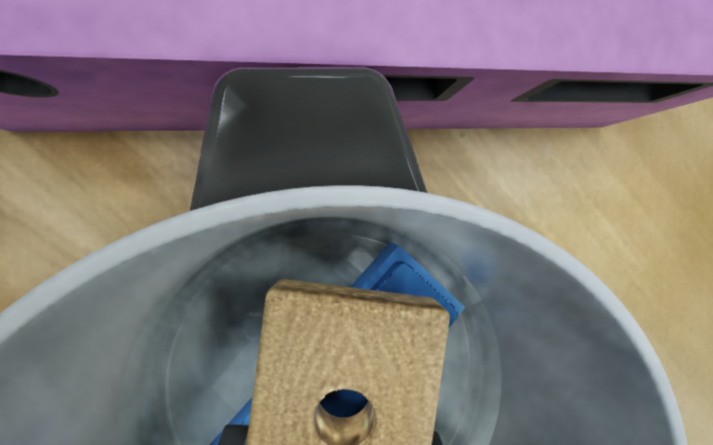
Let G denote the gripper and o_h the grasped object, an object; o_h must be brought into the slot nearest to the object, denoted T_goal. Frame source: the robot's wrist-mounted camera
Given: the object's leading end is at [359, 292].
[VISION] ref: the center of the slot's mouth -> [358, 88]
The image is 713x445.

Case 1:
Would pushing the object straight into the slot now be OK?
No. Tilt the object's back end 11° right and 3° farther from the camera, pivoting on its leading end. Turn it 7° clockwise, as seen from its back end. Move the object 0.0020 m right. Then guide it straight in.

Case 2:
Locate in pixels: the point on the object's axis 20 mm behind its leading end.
[347, 377]

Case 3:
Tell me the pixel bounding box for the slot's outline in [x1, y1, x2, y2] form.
[255, 74, 458, 99]

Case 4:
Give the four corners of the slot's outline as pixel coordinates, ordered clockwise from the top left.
[255, 74], [458, 78], [434, 99], [265, 97]

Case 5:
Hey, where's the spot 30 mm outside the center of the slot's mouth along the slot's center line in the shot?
[364, 222]

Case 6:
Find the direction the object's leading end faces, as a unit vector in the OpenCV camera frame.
[0.14, -0.99, -0.02]

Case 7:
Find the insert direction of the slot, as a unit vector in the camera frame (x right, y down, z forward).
[-0.05, -1.00, -0.07]

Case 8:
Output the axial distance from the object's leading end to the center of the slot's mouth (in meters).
0.0465

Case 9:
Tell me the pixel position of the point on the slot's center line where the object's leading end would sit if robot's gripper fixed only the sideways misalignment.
[367, 292]

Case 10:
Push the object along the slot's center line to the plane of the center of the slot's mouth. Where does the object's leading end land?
[349, 88]
